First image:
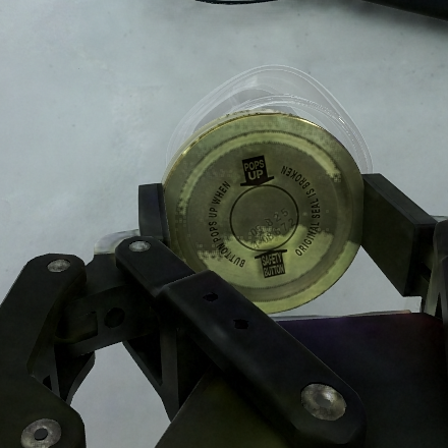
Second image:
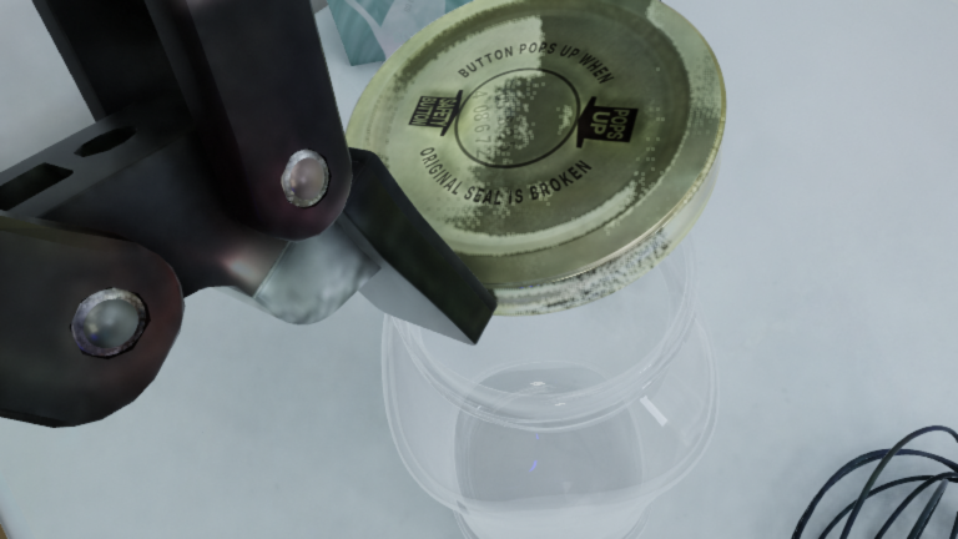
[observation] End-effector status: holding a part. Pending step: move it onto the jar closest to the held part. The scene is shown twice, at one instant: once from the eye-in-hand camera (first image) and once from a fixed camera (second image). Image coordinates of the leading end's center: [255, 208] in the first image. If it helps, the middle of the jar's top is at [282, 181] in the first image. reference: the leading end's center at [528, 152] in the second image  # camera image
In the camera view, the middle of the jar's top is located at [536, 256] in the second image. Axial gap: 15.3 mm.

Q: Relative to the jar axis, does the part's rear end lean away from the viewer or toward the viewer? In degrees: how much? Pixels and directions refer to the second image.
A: Toward, 3°
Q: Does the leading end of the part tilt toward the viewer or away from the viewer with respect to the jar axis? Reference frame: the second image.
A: Away
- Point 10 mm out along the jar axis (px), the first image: [287, 185]
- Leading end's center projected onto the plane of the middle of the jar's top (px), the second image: [531, 203]
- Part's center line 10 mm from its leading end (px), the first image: [263, 217]
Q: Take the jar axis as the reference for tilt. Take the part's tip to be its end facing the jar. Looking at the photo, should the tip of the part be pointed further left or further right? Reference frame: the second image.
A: It should be pointed further left.
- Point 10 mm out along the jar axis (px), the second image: [535, 226]
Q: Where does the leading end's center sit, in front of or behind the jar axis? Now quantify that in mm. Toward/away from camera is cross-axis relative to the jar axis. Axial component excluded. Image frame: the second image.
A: Behind, 12.9 mm
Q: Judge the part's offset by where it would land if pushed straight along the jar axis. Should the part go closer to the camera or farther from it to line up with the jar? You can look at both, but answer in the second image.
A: Closer
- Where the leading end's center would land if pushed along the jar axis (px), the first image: [251, 200]
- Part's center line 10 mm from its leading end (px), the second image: [517, 115]
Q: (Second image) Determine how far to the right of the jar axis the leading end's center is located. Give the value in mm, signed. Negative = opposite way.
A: -0.4
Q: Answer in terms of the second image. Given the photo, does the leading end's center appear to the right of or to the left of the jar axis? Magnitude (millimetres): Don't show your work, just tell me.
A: Left, 0.4 mm
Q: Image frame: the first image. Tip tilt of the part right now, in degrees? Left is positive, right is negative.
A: +7°
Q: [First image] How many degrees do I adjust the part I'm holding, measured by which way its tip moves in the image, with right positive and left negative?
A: 7°
